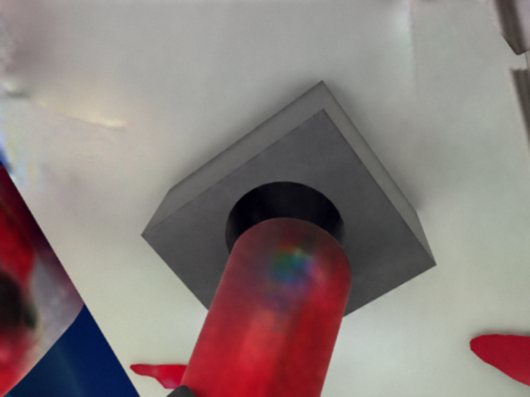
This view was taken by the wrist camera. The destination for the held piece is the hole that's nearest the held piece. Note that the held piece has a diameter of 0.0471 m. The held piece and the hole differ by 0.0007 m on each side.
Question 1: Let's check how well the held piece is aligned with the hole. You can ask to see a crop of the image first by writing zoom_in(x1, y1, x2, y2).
zoom_in(190, 107, 480, 397)
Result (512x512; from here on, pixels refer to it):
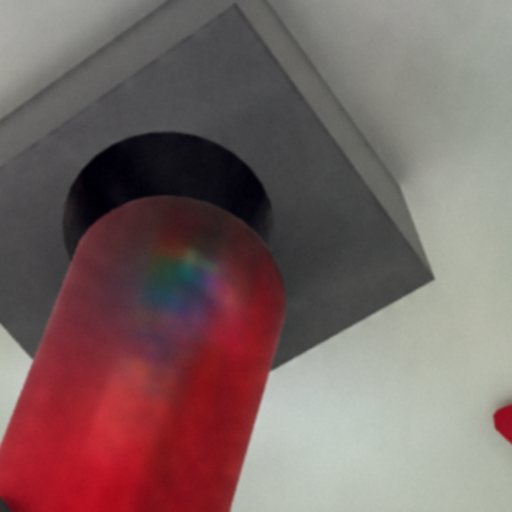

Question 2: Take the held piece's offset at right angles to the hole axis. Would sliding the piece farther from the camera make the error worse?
Yes

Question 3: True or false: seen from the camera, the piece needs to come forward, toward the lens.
True

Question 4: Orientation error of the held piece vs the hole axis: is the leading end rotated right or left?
Right

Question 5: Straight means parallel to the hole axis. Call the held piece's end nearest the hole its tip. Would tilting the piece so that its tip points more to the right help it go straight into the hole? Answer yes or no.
no

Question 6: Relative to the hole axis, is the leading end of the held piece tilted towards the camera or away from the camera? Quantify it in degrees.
Towards, 9.6 degrees

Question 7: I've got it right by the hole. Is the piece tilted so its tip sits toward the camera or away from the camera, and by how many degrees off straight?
Tip toward the camera, 9.6°
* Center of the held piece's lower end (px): [180, 280]
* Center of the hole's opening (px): [167, 230]
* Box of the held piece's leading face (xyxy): [82, 193, 284, 359]
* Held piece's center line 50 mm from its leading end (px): [123, 451]
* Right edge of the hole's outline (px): [274, 241]
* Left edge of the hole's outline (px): [62, 220]
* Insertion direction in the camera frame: [0.08, -0.39, 0.92]
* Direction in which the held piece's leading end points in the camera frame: [0.24, -0.52, 0.82]
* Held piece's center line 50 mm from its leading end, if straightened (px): [169, 422]
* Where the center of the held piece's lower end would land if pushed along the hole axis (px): [183, 250]
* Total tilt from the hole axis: 13.0 degrees
